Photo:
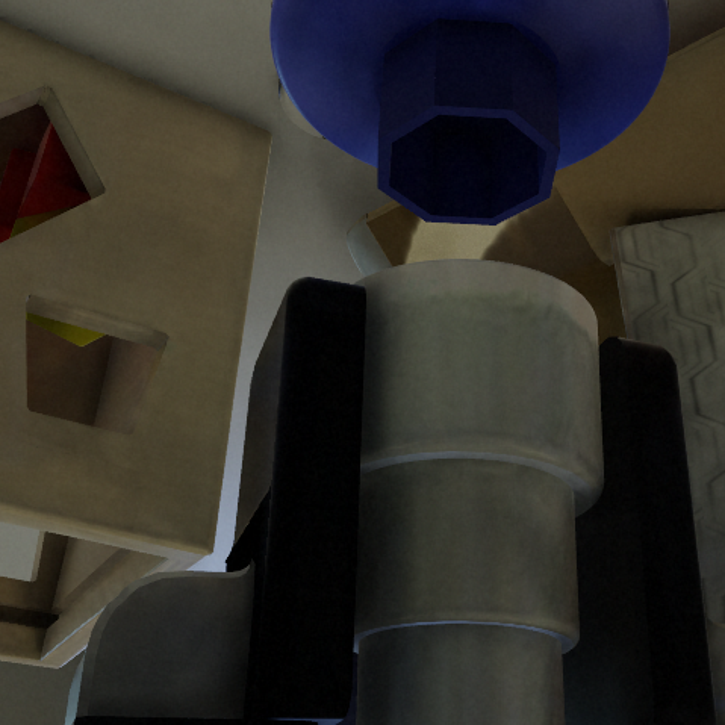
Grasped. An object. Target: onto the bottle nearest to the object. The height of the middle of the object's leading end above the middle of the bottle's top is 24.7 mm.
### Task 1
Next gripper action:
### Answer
Tilt the object's tail end 4° toward the viewer, pivoting on its leading end. Move the object 5.1 mm away from the viewer. Then guide it straight on.
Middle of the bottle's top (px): (466, 170)
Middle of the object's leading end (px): (459, 326)
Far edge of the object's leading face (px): (458, 383)
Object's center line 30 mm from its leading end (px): (457, 631)
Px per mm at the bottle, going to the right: 8.5
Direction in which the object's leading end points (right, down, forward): [0.01, -0.87, 0.49]
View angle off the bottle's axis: 50°
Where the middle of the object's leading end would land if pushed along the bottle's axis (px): (463, 141)
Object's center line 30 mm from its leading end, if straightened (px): (453, 624)
